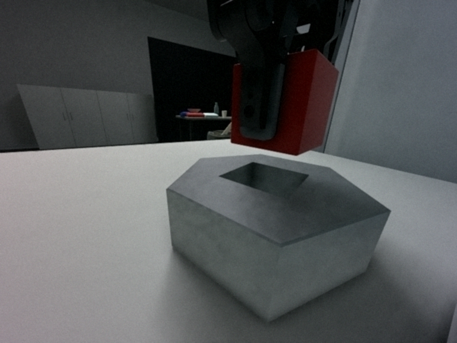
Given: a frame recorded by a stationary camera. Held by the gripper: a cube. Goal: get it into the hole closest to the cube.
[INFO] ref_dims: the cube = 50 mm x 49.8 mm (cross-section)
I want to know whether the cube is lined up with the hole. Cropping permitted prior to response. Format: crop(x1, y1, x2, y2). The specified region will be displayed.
crop(170, 0, 410, 240)
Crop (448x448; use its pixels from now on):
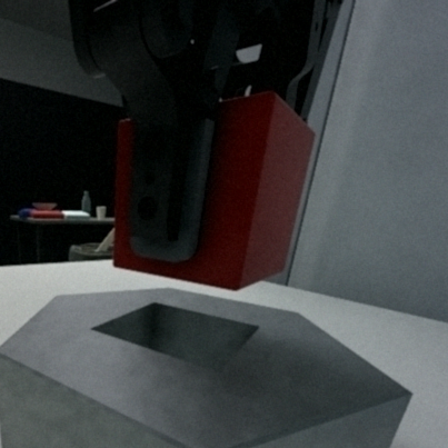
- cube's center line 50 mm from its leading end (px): (219, 126)
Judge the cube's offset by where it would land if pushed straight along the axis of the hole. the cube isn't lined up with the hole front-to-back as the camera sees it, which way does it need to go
forward, toward the camera
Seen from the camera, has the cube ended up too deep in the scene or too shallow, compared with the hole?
Too deep
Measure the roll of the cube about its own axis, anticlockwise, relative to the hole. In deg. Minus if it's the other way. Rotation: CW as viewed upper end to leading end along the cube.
-5
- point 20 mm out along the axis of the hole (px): (183, 281)
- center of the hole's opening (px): (178, 327)
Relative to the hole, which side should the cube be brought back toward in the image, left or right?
Left
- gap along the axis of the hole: 24.2 mm
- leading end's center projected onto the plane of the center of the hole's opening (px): (191, 326)
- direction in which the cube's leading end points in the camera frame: [-0.04, 0.94, 0.34]
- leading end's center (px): (199, 270)
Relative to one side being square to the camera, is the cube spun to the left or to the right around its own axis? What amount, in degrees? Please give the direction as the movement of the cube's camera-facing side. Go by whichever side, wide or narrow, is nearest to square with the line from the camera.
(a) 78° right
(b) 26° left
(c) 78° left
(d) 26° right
b
